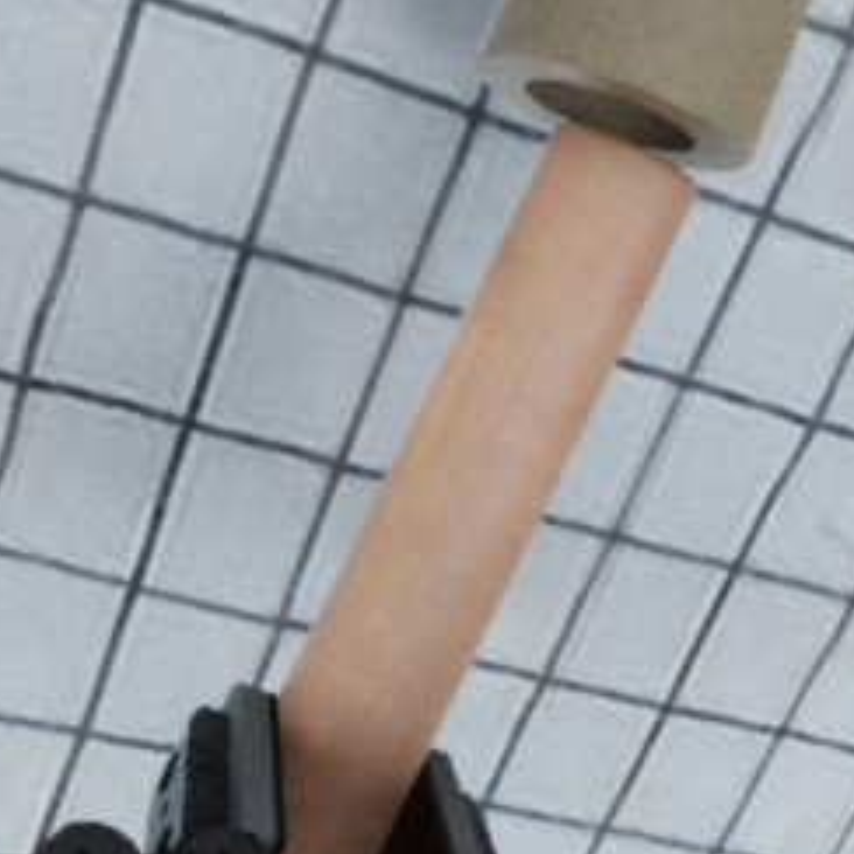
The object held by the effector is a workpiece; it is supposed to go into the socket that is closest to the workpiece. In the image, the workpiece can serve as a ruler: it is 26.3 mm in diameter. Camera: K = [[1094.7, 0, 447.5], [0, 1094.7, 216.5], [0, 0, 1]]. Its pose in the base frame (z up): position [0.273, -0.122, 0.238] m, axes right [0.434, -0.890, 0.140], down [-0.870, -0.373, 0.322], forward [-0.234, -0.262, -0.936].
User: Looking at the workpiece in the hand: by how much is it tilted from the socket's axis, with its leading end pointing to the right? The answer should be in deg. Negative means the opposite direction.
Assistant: +5
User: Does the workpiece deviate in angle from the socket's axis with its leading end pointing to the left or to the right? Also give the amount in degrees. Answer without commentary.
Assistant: right, 5°
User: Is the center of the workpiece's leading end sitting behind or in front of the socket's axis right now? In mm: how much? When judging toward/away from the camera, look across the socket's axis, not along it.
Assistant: Can't tell exactly from this view: somewhere between 2.0 mm in front and 9.0 mm behind. A closer look or another angle would help.
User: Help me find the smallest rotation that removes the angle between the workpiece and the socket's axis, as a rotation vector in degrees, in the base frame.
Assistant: [1, 6, 3]
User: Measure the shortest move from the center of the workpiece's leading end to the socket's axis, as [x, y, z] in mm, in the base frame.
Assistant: [0.8, 6.6, 2.4]
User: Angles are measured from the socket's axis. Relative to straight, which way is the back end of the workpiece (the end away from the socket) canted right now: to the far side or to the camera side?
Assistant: Far side
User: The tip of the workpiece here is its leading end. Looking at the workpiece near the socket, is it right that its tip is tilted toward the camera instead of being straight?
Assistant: Yes
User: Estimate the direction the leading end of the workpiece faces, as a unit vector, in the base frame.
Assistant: [0.97, -0.05, -0.24]
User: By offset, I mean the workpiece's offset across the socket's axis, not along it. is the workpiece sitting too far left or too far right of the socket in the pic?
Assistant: too far right
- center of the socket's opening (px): [608, 116]
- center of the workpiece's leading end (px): [629, 151]
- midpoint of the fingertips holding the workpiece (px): [320, 788]
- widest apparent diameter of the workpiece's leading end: 156 px
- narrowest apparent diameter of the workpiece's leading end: 21 px
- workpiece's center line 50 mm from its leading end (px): [499, 420]
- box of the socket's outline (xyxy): [524, 79, 695, 152]
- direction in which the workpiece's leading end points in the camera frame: [0.44, -0.90, 0.01]
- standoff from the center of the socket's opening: 3.3 mm
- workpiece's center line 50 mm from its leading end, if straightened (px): [522, 434]
